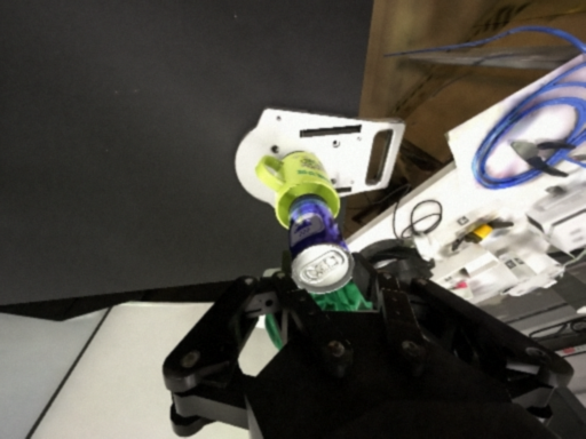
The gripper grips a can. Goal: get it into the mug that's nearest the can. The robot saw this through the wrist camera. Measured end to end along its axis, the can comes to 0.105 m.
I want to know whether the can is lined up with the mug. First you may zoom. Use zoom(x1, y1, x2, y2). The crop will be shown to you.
zoom(210, 130, 400, 320)
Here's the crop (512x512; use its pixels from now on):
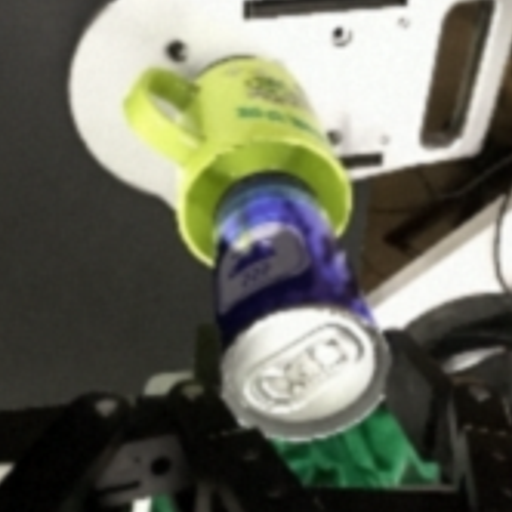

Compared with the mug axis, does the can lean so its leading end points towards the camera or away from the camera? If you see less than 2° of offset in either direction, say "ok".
away

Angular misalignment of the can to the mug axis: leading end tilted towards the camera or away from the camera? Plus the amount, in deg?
12.1° away

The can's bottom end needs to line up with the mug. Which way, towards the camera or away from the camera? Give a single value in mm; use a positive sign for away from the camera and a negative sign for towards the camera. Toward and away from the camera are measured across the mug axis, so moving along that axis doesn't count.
4.3

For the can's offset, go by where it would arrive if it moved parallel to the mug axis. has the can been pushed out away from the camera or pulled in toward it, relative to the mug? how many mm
pulled in toward the camera, 4.3 mm
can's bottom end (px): (267, 222)
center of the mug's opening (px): (265, 214)
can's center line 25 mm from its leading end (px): (273, 248)
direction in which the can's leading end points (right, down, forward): [-0.03, -0.47, 0.88]
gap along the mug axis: 11.7 mm
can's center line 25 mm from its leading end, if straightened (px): (275, 257)
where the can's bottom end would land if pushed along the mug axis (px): (264, 207)
